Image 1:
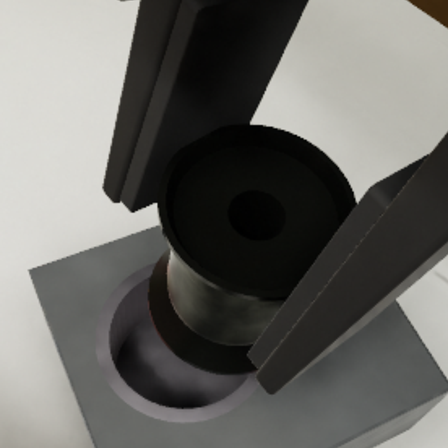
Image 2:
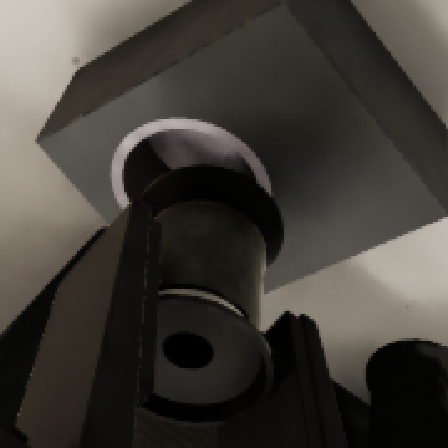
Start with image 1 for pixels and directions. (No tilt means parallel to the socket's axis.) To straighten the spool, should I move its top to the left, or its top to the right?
Top to the left
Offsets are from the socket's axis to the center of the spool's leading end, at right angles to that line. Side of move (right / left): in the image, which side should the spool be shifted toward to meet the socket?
Left
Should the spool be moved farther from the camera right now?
No
